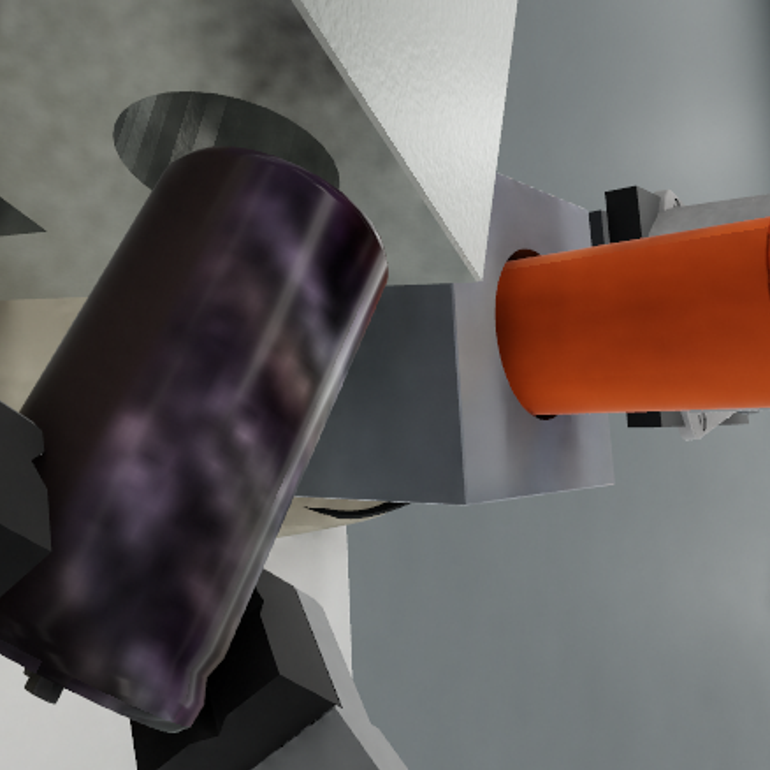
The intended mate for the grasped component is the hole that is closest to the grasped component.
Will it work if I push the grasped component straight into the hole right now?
No. Tilt the grasped component's tail end 12 degrees to the right, pivoting on its leading end. Move the grasped component 7.7 mm to the left and 7.2 mm away from the viewer. Then guide it straight in.
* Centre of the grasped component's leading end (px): (277, 221)
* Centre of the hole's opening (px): (225, 166)
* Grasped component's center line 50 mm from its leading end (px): (49, 666)
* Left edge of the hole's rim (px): (112, 136)
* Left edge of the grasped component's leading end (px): (170, 170)
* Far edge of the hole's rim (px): (214, 218)
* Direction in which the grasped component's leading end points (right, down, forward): [0.42, -0.82, 0.39]
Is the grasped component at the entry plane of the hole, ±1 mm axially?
No
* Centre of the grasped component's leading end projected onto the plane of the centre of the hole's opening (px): (295, 152)
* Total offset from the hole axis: 10.5 mm
